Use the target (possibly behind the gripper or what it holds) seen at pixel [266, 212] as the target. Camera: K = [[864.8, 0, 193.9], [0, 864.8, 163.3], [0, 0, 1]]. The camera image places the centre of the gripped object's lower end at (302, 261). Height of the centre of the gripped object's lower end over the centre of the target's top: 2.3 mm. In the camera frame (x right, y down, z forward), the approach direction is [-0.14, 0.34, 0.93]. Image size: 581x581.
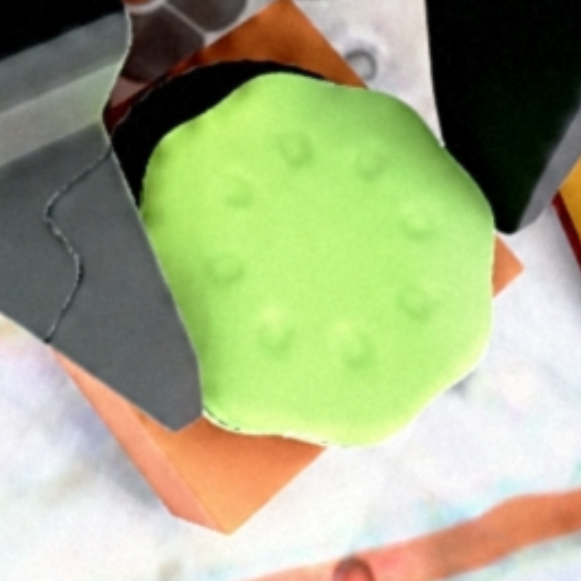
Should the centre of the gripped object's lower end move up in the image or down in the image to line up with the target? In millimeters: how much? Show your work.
Bottom at (302, 261), target at (266, 212)
Gap along the axis ≈ 2.3 mm
Pushed straight on, it lands at (298, 265)
Its miss has a component of 51.6 px down in the image
Scale that way ≈ 7.33 px/mm
Offset = 51.6 / 7.33 = 7.0 mm
So: 7.0 mm up
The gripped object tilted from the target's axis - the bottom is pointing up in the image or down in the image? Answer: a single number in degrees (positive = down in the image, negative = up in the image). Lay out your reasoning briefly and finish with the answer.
Bottom at (302, 261)
10 mm back along its center line: (325, 243)
If it were straight, that would be at (324, 242)
The difference has a component of 1.6 px down in the image
At about 8.24 px/mm, that's 1.6 / 8.24 = 0.2 mm
Its upper end leans asin(0.2 / 10) = 1° that way, so its bottom points up in the image
So: -1
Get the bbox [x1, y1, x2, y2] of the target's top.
[90, 57, 432, 392]
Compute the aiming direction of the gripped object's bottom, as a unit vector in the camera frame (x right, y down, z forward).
[-0.16, 0.32, 0.94]
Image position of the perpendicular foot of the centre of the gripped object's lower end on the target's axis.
(270, 207)
